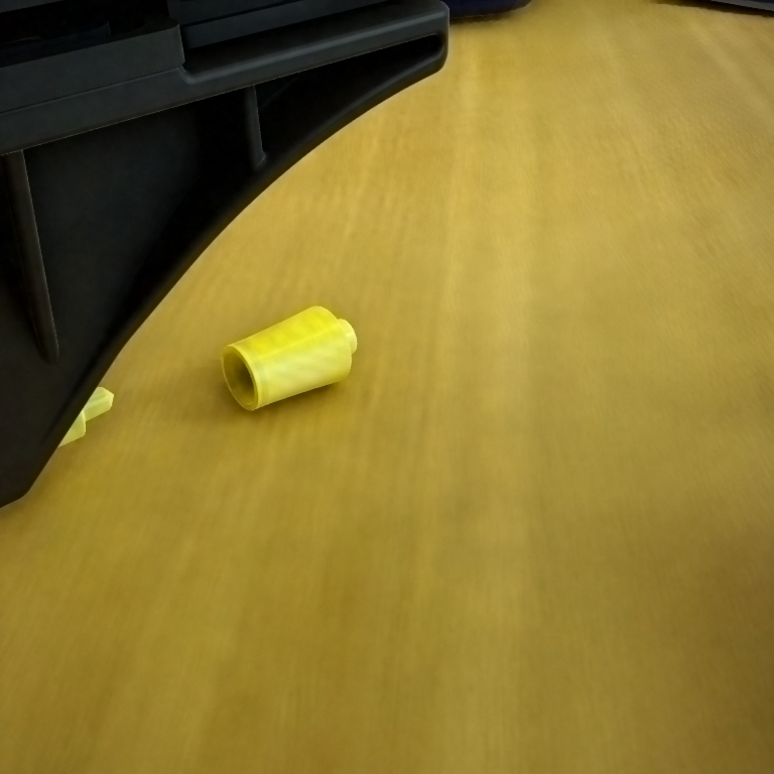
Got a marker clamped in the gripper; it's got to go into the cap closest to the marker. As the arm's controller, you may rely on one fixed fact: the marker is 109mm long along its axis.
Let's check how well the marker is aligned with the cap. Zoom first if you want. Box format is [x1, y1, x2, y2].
[30, 250, 290, 510]
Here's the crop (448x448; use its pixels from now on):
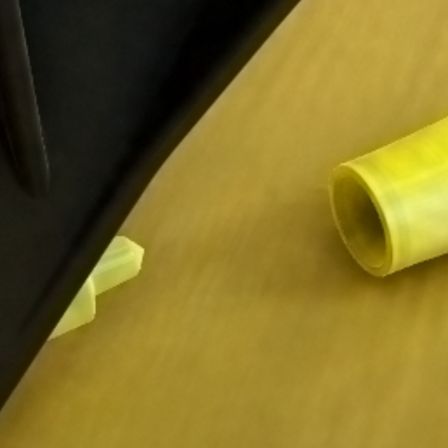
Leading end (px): (144, 249)
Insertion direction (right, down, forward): [0.77, -0.35, 0.54]
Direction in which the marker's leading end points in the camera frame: [0.76, -0.35, 0.56]
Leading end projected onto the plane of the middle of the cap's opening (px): (327, 180)
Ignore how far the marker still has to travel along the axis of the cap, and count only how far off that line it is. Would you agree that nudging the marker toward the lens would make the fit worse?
No
